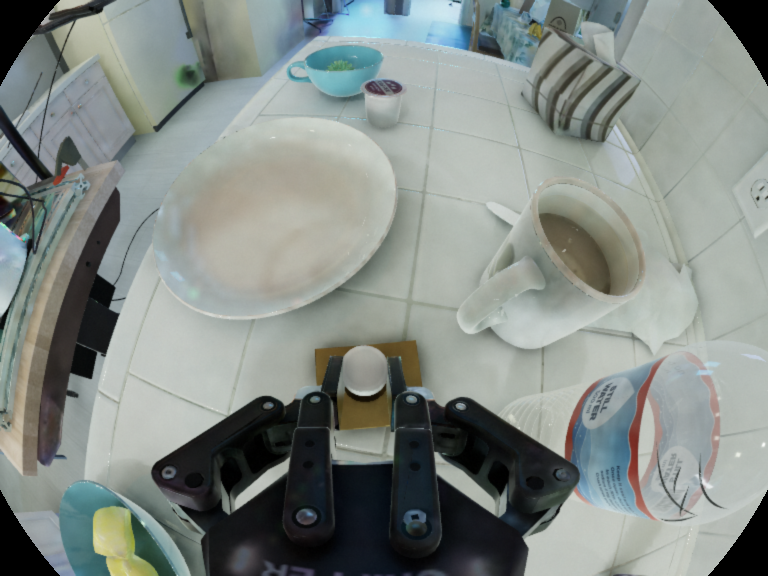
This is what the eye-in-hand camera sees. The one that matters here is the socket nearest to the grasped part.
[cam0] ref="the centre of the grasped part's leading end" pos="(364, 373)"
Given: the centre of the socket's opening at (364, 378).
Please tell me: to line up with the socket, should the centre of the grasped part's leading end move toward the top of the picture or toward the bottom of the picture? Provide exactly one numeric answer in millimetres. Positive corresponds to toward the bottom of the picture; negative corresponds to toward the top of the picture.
-0.5
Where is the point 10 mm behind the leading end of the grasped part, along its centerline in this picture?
(364, 369)
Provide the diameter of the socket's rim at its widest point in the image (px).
48 px
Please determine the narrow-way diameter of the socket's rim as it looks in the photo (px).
47 px
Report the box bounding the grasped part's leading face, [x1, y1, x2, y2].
[341, 350, 387, 396]
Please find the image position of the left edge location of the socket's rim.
(340, 377)
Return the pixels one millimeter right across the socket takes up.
1.6
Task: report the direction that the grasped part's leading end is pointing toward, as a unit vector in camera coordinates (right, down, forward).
[-0.06, 0.47, 0.88]
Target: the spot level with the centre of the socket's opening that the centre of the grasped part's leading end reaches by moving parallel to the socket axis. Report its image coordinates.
(365, 379)
